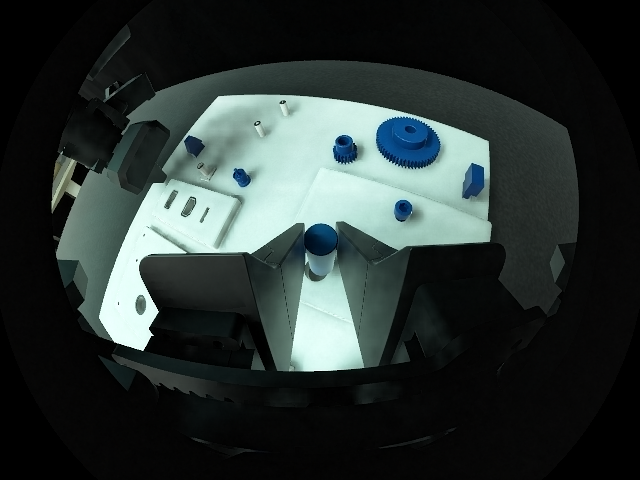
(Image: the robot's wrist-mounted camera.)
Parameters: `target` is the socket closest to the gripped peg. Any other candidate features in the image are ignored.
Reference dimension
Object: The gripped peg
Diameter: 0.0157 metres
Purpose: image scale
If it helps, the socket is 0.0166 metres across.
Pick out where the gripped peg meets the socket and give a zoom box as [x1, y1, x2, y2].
[270, 210, 370, 310]
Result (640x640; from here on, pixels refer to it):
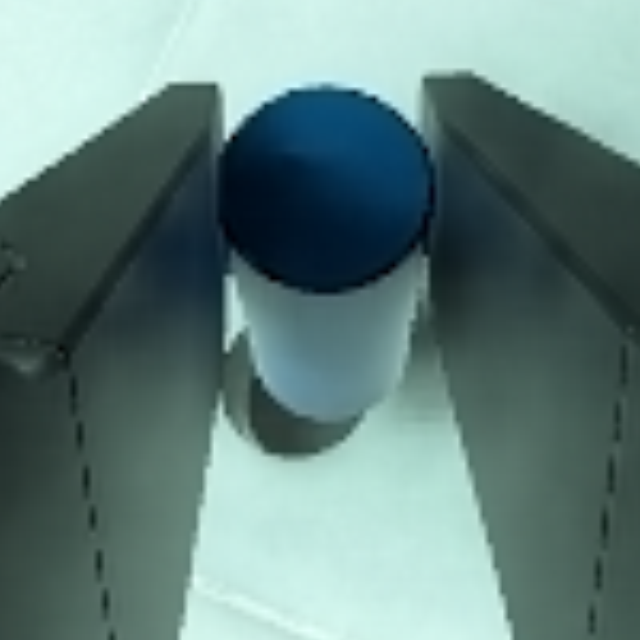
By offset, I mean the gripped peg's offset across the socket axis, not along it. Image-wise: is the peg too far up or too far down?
Too far up
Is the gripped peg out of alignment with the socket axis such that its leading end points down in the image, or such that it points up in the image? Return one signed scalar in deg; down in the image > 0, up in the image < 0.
0
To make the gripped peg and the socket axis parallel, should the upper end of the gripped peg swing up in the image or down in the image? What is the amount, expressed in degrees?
0 deg
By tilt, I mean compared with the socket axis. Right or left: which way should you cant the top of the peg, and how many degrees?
Left, 9 degrees
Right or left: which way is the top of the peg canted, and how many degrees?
Right, 9 degrees
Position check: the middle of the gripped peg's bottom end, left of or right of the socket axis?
Right
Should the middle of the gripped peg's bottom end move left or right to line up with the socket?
Left
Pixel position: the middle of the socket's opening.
[295, 380]
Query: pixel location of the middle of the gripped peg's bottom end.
[330, 346]
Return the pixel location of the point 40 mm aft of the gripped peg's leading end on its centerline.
[326, 224]
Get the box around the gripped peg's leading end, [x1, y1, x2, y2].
[254, 273, 406, 421]
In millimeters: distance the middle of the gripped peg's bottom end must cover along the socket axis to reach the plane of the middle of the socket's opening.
Can't tell exactly at this size: roughly 1 to 17 mm. A closer look would help.
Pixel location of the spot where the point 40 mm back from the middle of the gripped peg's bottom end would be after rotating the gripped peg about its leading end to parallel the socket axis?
[247, 230]
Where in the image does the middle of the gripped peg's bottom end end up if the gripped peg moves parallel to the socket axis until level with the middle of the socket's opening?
[341, 362]
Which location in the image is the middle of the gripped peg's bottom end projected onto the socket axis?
[281, 365]
